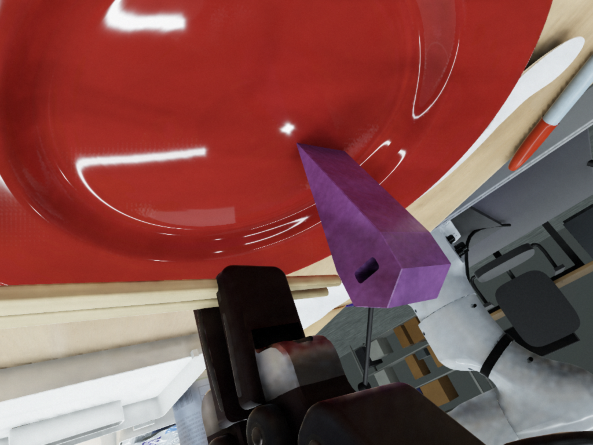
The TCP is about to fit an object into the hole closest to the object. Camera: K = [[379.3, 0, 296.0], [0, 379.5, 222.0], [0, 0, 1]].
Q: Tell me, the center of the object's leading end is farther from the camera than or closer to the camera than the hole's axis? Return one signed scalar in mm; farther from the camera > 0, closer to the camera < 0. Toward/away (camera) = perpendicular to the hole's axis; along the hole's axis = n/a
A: 2.3

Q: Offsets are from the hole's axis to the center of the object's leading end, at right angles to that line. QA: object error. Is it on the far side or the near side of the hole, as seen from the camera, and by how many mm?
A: Far side, 2.3 mm

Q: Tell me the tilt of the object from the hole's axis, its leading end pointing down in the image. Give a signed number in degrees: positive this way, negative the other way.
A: 2

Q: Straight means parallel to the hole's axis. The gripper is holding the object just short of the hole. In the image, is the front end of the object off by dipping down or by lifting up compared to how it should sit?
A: down

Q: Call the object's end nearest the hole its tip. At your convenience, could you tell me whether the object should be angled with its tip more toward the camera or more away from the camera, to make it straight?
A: Toward

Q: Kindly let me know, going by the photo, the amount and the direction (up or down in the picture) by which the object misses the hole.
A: Down, 4.4 mm

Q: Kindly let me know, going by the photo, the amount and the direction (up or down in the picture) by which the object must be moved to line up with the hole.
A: Up, 4.4 mm

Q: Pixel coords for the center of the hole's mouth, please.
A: [366, 270]

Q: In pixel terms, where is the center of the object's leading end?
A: [331, 285]

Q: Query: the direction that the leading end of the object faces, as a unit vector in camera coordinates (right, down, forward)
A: [0.75, 0.06, 0.65]

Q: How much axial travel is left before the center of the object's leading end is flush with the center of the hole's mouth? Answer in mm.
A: 18.7 mm

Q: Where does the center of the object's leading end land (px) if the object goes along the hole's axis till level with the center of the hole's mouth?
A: [363, 281]
